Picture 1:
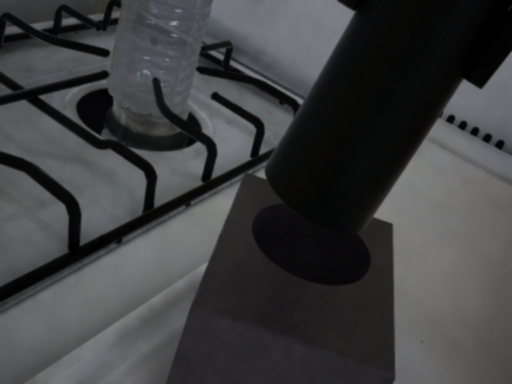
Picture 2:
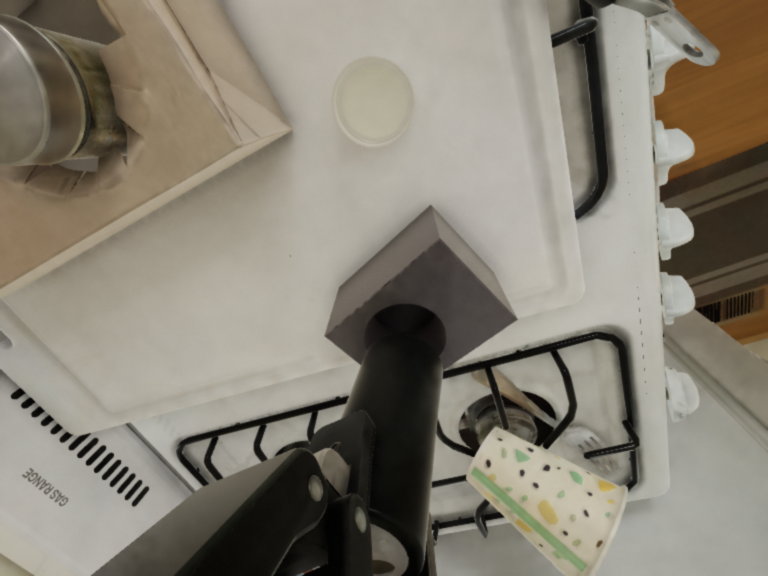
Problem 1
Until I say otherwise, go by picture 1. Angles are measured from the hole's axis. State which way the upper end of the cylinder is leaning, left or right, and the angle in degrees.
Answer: Right, 9 degrees
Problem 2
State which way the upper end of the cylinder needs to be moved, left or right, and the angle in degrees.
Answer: Left, 9 degrees
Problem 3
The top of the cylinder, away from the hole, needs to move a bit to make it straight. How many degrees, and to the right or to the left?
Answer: 9° to the left
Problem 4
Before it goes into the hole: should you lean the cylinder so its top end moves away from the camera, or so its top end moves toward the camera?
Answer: toward
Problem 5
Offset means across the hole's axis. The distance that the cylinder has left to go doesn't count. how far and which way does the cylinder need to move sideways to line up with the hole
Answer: 5.0 mm right
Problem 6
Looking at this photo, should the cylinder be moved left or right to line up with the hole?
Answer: It should be moved right.
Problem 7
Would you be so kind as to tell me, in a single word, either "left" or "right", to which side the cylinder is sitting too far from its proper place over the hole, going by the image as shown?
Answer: left
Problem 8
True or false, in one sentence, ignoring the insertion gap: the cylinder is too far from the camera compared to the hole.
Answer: True, it is too far from the camera.
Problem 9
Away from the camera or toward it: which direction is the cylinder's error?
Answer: Away from the camera.
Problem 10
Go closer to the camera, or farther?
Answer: Closer.
